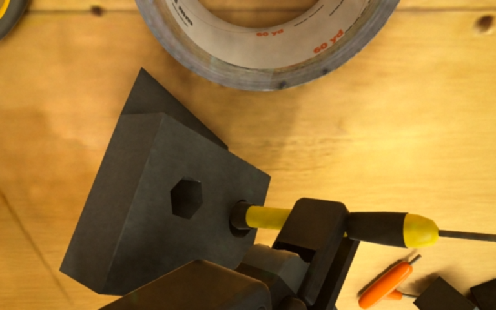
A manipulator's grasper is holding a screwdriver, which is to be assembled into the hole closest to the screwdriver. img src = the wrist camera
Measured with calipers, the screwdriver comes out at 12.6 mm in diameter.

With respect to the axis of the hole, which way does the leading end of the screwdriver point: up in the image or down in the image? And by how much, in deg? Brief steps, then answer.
Leading end at (237, 215)
50 mm back along its center line: (337, 224)
If it were straight, that would be at (336, 235)
The difference has a component of 11.1 px up in the image
At about 2.67 px/mm, that's 11.1 / 2.67 = 4.2 mm
Its tail end leans asin(4.2 / 50) = 5° that way, so its leading end points down in the image
So: Down, 5 deg
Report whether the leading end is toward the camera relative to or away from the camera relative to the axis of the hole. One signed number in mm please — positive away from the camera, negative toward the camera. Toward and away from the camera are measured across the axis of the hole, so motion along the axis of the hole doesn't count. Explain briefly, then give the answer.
Leading end at (237, 215), hole at (241, 218)
Gap along the axis ≈ 0.6 mm
Pushed straight in, it lands at (236, 214)
Its miss has a component of 5.9 px toward the camera
Scale that way ≈ 1.34 px/mm
Offset = 5.9 / 1.34 = 4.4 mm
So: -4.4
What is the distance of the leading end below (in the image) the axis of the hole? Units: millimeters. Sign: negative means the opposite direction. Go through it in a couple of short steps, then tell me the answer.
Leading end at (237, 215), hole at (241, 218)
Gap along the axis ≈ 0.6 mm
Pushed straight in, it lands at (236, 214)
Its miss has a component of 2.6 px up in the image
Scale that way ≈ 2.14 px/mm
Offset = 2.6 / 2.14 = 1.2 mm
So: -1.2
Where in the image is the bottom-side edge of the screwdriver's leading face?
(235, 228)
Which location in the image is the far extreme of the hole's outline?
(253, 221)
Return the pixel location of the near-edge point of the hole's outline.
(229, 216)
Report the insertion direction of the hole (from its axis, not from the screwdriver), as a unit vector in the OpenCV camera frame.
[-0.77, -0.04, 0.64]
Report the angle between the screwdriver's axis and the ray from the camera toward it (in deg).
49 deg
